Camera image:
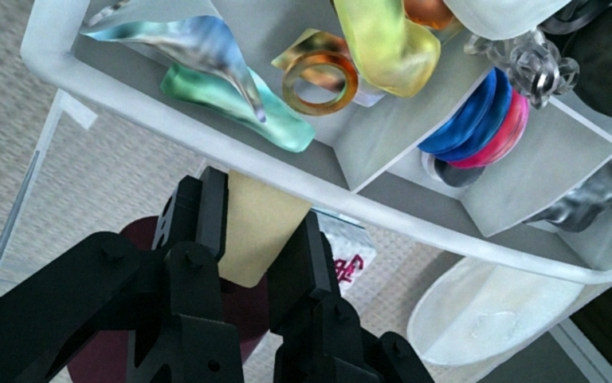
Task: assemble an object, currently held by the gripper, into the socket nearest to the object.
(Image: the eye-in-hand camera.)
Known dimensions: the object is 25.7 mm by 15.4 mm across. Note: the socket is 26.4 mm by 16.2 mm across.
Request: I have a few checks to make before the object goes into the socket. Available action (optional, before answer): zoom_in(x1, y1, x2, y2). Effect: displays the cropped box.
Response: zoom_in(50, 103, 330, 383)
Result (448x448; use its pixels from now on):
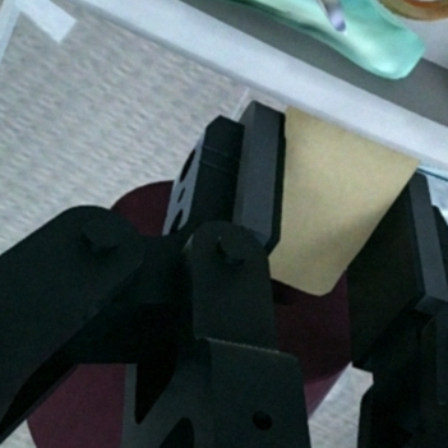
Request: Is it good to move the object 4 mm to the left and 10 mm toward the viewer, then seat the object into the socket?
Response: No. That move goes the wrong way. Twist the object 9 degrees anticlockwise, as seen from its tail end. Move the object 4 mm to the left and 10 mm away from the viewer. Then guide it straight in.
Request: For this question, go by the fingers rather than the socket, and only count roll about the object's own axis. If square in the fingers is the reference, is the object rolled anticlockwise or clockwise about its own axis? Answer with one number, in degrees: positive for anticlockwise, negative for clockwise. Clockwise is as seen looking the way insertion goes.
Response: -2
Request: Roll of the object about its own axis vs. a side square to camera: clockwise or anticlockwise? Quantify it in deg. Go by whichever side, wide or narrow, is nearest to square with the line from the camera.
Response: anticlockwise, 19 degrees
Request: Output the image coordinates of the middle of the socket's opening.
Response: [242, 270]
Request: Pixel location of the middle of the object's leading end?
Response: [272, 258]
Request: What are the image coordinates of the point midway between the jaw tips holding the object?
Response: [317, 191]
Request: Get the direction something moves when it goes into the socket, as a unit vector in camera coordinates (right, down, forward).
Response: [-0.51, 0.77, 0.38]
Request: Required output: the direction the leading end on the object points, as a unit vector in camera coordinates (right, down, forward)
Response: [-0.52, 0.76, 0.39]
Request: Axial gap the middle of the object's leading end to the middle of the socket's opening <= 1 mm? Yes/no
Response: no
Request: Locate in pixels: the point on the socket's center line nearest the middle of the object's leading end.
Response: [269, 226]
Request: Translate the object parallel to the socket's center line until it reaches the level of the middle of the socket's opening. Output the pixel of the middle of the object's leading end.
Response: [244, 304]
